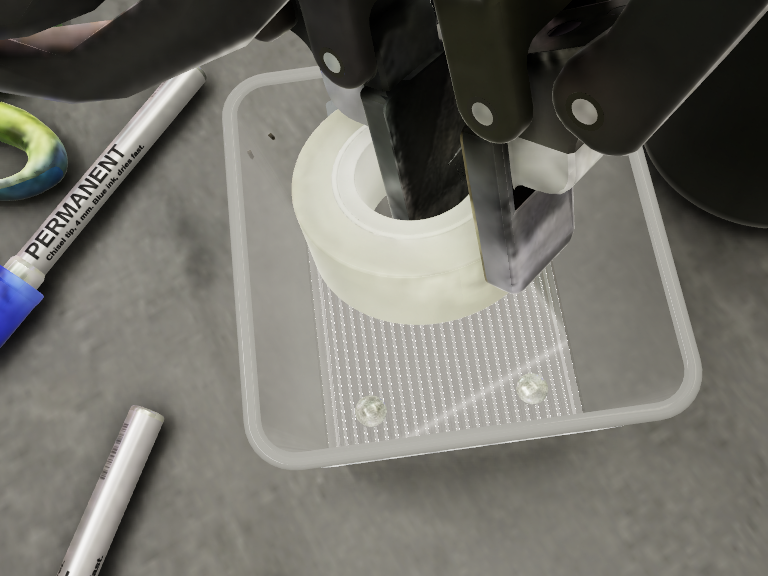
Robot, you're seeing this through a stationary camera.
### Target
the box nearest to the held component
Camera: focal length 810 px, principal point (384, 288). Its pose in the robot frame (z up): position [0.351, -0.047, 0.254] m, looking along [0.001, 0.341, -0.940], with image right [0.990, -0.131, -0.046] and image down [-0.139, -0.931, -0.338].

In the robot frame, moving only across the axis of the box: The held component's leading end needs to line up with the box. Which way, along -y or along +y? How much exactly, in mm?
+y, 2.3 mm
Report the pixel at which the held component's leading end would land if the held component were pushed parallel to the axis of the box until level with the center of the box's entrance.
(430, 240)
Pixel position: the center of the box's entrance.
(445, 229)
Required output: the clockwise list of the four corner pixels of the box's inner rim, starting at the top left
(232, 87), (599, 36), (696, 398), (262, 458)
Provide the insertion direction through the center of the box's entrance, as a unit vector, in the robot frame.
[0.00, 0.00, -1.00]
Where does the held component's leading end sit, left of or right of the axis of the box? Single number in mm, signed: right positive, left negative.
-3.2
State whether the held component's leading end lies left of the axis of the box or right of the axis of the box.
Left
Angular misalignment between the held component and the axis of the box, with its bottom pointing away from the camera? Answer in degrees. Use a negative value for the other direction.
-12
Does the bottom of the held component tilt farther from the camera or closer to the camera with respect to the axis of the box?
Closer
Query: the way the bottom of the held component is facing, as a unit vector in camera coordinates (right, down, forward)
[0.16, 0.53, 0.83]
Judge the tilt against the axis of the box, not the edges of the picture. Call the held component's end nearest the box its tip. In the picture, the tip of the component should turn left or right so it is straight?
left
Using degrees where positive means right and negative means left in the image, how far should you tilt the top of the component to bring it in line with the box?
7°
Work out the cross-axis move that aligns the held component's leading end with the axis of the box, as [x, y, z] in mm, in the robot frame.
[3.7, 2.3, 0.0]
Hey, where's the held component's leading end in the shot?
(431, 225)
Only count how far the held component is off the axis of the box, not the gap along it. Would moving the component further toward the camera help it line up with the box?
No
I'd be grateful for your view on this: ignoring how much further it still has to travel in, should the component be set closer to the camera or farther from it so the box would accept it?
farther
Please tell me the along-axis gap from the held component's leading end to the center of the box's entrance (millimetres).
8.5 mm
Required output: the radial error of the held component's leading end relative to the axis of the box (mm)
4.4 mm
